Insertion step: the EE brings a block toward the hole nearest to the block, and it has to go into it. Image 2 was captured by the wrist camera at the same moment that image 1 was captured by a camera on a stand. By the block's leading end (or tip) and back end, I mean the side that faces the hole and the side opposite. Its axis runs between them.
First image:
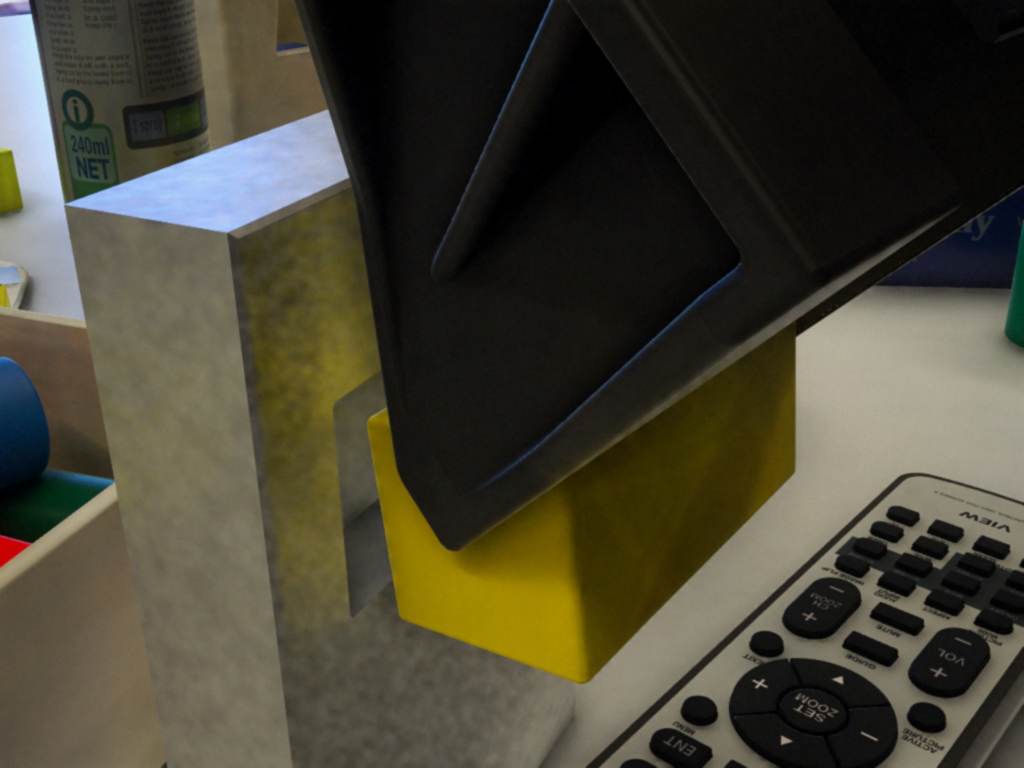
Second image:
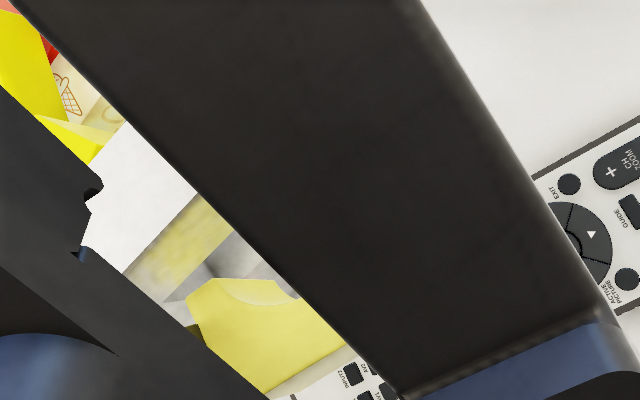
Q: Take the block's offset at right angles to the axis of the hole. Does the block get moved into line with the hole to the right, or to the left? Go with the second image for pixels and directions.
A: left
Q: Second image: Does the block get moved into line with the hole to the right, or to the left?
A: left
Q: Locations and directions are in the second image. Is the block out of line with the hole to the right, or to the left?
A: right
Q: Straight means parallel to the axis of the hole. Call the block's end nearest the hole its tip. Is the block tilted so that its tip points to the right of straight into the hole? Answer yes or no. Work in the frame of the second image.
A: yes
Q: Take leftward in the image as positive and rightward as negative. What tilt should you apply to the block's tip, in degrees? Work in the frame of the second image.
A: 12°
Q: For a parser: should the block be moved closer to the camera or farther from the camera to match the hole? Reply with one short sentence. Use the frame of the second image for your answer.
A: It should be moved closer to the camera.
